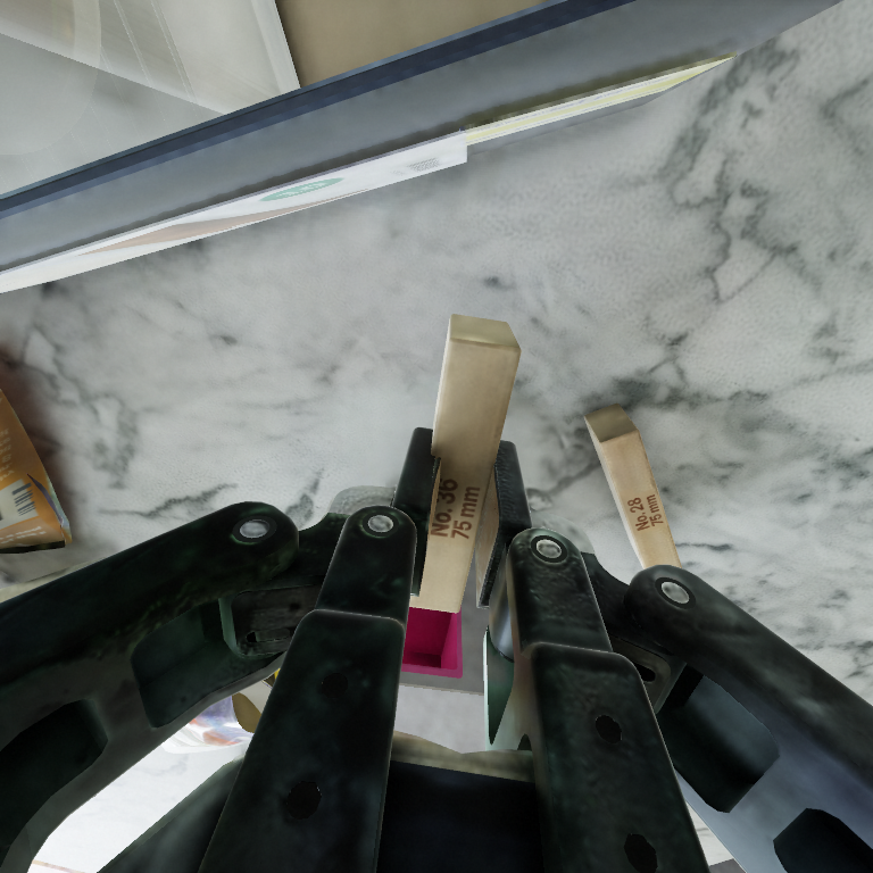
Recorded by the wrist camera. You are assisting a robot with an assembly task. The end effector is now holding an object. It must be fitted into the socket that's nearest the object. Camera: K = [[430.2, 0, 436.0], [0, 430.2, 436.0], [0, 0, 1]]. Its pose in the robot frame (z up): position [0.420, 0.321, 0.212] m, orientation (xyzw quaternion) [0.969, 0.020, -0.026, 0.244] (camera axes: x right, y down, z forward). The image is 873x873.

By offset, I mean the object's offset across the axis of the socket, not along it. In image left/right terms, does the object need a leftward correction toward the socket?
No
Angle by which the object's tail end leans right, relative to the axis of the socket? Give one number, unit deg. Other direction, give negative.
-1
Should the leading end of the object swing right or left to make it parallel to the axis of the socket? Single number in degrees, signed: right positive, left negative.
-1
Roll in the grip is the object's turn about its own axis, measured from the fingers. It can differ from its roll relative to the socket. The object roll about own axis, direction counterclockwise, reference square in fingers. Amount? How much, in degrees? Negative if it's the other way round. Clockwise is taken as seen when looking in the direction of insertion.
1
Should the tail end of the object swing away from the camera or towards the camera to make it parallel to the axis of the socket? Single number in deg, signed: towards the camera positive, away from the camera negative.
1
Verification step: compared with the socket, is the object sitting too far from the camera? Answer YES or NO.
NO
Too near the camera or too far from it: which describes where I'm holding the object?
Too near the camera.
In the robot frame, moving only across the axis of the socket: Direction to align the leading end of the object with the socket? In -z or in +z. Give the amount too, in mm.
-z, 2.0 mm
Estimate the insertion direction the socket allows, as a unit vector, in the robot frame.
[-0.13, -0.99, 0.00]
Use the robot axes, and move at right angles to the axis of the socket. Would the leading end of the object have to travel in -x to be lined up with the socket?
No
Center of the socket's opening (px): (430, 626)
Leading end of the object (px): (434, 577)
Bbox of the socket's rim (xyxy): [399, 589, 457, 670]
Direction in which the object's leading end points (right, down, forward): [-0.14, 0.88, 0.45]
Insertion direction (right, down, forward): [-0.15, 0.87, 0.48]
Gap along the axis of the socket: 24.4 mm
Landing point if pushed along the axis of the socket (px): (423, 630)
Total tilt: 2°
